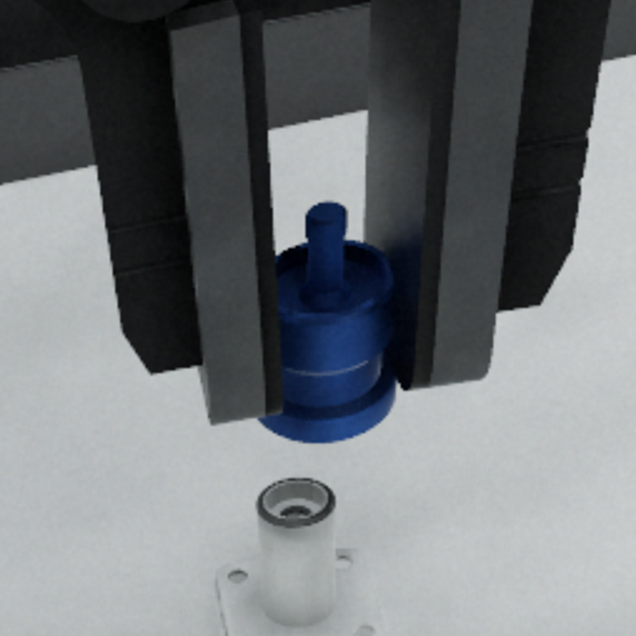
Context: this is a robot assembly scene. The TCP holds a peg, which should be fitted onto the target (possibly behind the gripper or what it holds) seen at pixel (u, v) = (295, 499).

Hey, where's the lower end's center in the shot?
(322,399)
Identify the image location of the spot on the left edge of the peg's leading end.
(251,403)
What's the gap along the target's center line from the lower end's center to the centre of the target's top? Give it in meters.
0.011 m
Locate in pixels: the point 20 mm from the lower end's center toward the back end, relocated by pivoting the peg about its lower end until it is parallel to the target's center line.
(320,216)
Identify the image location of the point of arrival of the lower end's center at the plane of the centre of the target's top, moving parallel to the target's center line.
(323,484)
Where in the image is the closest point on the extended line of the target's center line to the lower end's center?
(292,414)
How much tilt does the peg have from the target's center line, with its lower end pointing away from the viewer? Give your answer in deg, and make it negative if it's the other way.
+8
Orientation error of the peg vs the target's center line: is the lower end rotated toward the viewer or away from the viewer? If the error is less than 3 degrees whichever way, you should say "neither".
away
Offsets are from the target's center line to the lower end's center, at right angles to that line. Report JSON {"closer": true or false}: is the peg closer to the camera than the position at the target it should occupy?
{"closer": false}
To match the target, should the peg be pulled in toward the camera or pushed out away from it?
Pulled in
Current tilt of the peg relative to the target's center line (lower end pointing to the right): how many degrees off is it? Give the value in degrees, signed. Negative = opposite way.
-1
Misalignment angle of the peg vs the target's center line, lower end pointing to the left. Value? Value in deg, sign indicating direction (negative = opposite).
+1
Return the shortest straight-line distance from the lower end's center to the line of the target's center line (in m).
0.004 m
